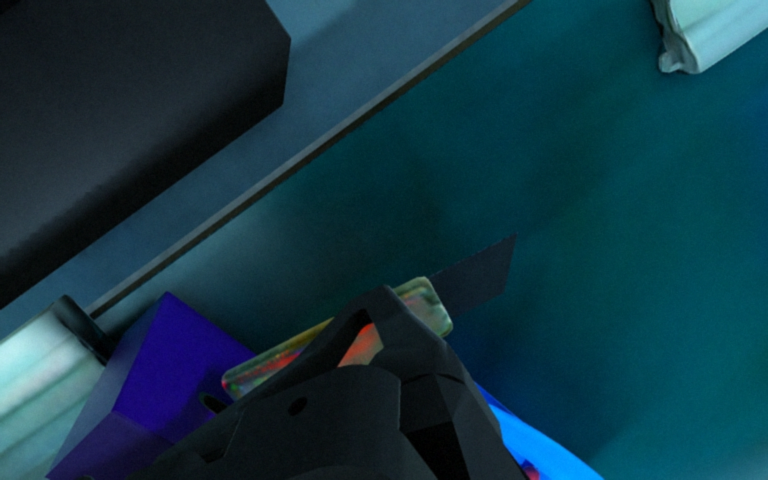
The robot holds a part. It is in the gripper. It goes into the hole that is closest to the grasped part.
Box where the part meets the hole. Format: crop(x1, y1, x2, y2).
crop(150, 100, 530, 480)
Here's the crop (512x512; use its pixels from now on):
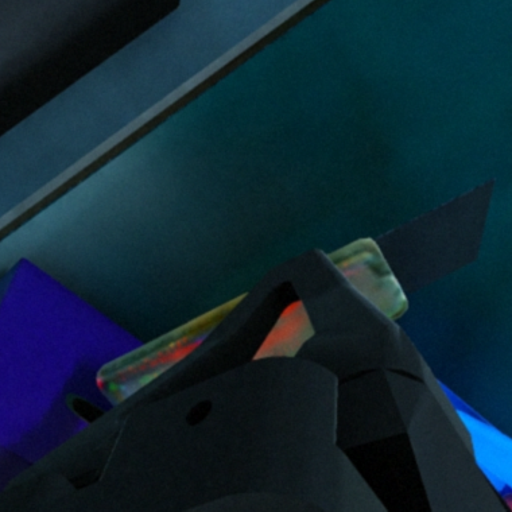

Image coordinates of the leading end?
[120, 405]

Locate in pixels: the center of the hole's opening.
[112, 427]

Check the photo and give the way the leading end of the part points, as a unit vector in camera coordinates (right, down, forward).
[-0.89, 0.46, 0.10]

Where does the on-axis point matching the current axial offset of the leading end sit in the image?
[126, 413]

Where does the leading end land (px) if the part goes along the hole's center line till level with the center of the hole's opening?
[106, 418]

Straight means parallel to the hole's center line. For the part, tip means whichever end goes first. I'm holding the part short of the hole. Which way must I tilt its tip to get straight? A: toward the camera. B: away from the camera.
A

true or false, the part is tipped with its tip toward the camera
false

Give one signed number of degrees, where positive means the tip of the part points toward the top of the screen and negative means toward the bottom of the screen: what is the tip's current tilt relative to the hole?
17
